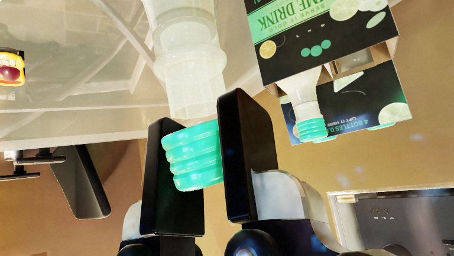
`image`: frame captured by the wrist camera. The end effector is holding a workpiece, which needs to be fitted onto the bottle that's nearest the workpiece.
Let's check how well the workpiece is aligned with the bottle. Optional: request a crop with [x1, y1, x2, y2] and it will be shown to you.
[120, 80, 260, 220]
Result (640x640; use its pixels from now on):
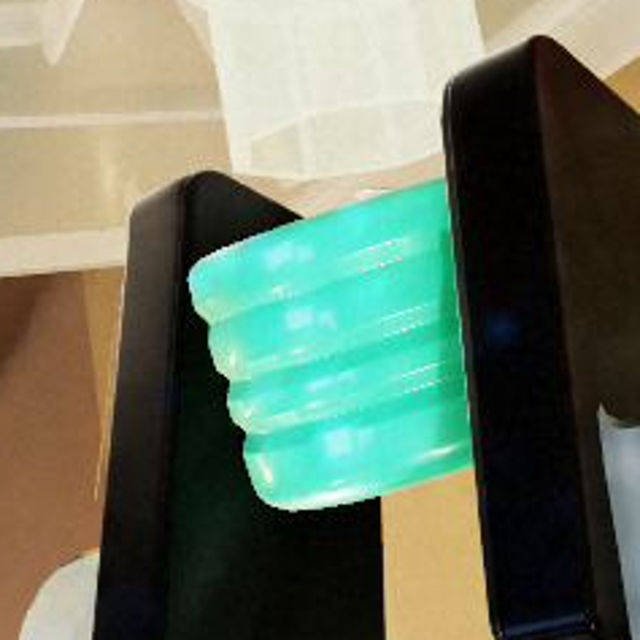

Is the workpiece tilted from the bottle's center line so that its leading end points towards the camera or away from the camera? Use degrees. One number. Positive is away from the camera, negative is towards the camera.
-9

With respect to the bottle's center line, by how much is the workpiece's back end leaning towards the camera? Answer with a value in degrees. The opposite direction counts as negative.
-9

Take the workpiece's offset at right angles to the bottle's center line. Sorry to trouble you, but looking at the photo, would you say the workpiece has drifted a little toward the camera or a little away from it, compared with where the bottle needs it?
toward

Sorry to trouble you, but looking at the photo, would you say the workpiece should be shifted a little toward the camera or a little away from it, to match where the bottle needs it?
away

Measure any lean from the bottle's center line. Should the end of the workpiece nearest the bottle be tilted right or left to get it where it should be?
right

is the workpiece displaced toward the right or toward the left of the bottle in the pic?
toward the left

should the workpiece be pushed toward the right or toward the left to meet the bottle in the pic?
toward the right
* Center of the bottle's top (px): (361, 140)
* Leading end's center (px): (362, 211)
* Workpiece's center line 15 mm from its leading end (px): (427, 415)
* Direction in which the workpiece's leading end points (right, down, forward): [-0.31, -0.95, 0.02]
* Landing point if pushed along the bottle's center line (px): (348, 134)
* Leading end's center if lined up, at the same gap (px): (375, 216)
